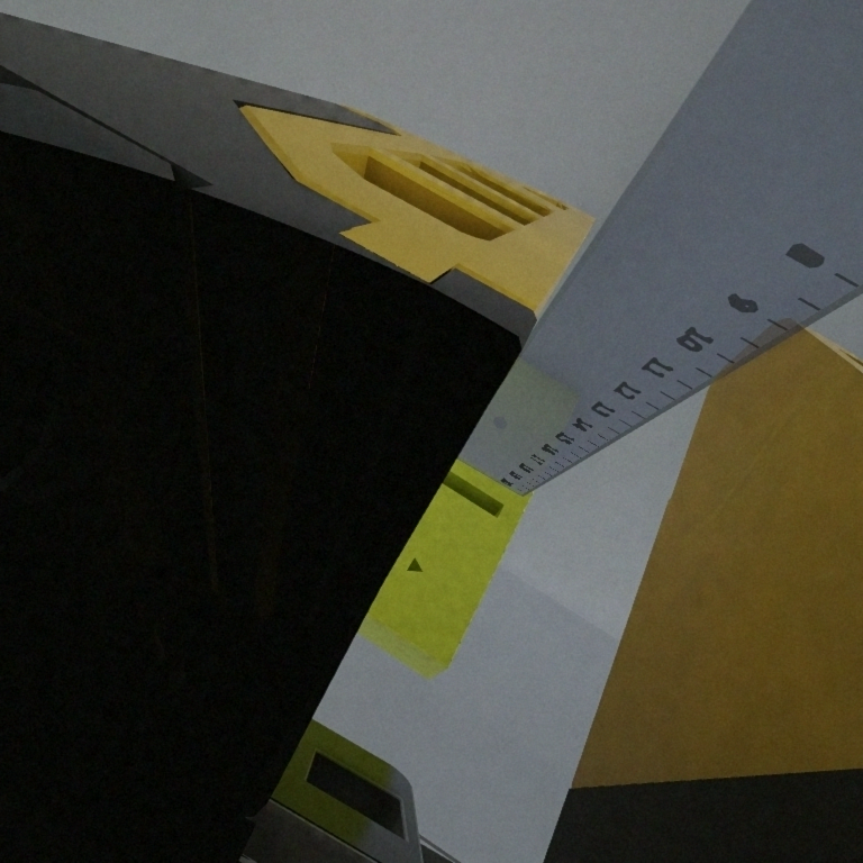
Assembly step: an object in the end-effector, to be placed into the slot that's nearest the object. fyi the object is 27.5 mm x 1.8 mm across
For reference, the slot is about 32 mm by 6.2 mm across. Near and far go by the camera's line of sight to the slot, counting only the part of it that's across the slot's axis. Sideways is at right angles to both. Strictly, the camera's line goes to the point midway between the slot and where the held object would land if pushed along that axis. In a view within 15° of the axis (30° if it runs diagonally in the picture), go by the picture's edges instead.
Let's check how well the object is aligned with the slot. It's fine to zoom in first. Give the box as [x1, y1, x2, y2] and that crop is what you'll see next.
[350, 170, 770, 590]
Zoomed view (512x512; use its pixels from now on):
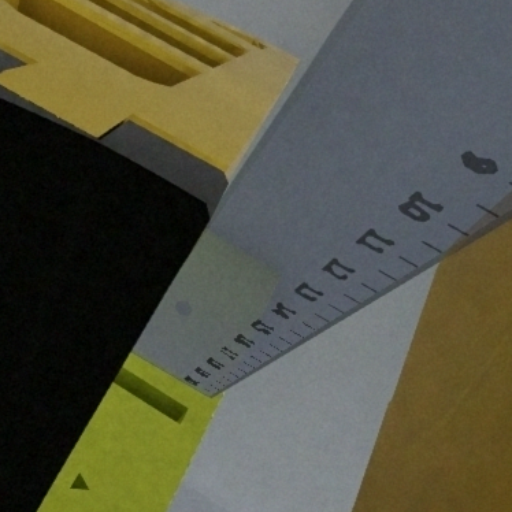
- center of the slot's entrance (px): (137, 386)
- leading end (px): (168, 370)
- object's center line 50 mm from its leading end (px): (227, 315)
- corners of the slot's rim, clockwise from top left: (95, 349), (188, 408), (180, 424), (85, 364)
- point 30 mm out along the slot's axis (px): (173, 334)
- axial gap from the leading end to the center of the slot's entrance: 16 mm
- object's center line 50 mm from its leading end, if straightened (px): (251, 259)
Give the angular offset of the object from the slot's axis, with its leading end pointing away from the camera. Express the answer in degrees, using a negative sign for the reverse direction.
+17
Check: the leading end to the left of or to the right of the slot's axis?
right
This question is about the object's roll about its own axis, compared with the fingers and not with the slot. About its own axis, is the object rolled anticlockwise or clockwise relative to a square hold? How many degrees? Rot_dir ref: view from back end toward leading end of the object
clockwise, 1°
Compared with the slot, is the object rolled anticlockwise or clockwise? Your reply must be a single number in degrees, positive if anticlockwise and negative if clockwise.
+3
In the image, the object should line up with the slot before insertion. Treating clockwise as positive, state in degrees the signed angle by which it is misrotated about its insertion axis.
-3°
